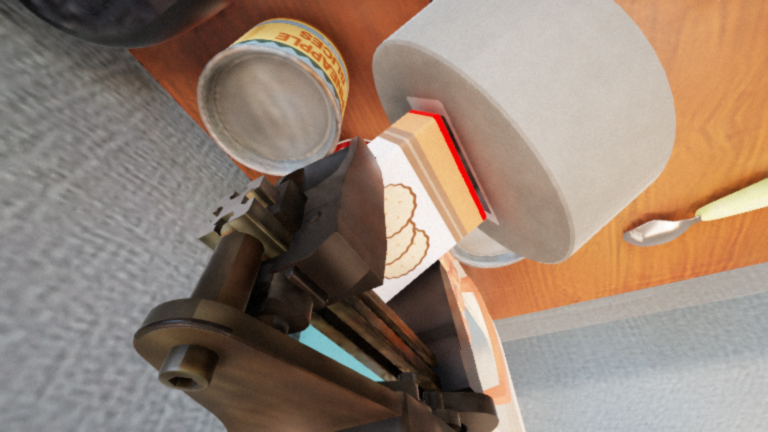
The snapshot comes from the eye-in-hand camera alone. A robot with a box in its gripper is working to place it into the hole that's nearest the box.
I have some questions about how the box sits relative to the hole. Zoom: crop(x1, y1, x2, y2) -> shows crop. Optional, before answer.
crop(330, 30, 550, 250)
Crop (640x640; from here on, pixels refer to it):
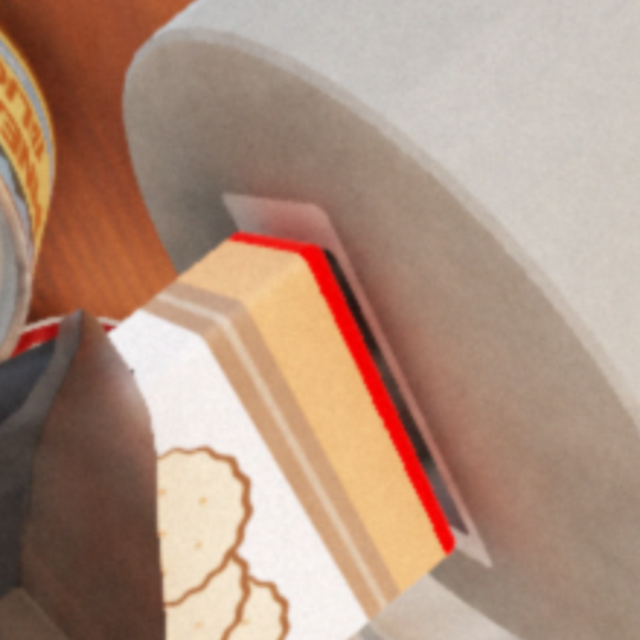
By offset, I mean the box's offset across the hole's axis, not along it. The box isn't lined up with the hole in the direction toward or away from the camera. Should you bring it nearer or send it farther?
Farther
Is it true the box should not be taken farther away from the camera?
No
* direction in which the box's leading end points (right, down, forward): [0.77, -0.63, 0.07]
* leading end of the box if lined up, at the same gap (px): [349, 406]
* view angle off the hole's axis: 72°
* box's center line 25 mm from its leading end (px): [203, 519]
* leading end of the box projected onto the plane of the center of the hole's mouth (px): [373, 379]
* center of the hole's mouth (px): [365, 393]
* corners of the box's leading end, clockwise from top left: [236, 218], [324, 241], [465, 551], [379, 498]
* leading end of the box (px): [356, 394]
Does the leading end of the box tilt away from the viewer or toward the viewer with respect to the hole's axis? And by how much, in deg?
away, 1°
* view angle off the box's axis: 71°
